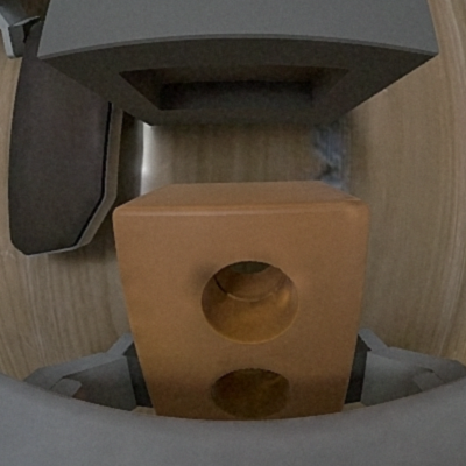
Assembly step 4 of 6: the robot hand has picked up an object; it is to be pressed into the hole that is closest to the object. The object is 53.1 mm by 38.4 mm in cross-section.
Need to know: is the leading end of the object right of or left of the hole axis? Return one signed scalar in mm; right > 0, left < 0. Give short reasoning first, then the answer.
Leading end at [241, 191], hole at [234, 91]
Gap along the axis ≈ 28.4 mm
Pushed straight in, it lands at [240, 81]
Its miss has a component of 6.1 px right
Scale that way ≈ 3.63 px/mm
Offset = 6.1 / 3.63 = 1.7 mm
So: 1.7

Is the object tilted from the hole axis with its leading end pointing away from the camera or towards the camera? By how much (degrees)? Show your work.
If it were straight, the object would be seen about 92° from end-on
It's seen about 98° from end-on
Its tail end leans 98 - 92 = 6° away from the camera, so its leading end points towards the camera
So: 6 degrees towards

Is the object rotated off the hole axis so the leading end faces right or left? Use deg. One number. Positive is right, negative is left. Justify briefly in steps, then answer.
Leading end at [241, 191]
50 mm back along its center line: [247, 352]
If it were straight, that would be at [245, 363]
The difference has a component of 2.6 px right
At about 3.38 px/mm, that's 2.6 / 3.38 = 0.8 mm
Its tail end leans asin(0.8 / 50) = 1° that way, so its leading end points left
So: -1

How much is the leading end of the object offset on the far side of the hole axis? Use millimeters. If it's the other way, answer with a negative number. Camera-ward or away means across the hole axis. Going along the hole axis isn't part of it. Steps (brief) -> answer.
Leading end at [241, 191], hole at [234, 91]
Gap along the axis ≈ 28.4 mm
Pushed straight in, it lands at [240, 81]
Its miss has a component of 9.6 px towards the camera
Scale that way ≈ 1.11 px/mm
Offset = 9.6 / 1.11 = 8.6 mm
So: -8.6

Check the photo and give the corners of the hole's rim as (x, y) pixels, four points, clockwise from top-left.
[116, 72], [351, 69], [311, 108], [160, 110]

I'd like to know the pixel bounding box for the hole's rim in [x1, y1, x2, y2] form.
[116, 69, 351, 110]

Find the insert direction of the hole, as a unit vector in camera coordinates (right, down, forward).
[-0.01, -1.00, 0.02]

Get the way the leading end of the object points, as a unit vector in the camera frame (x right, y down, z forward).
[-0.02, -1.00, -0.09]
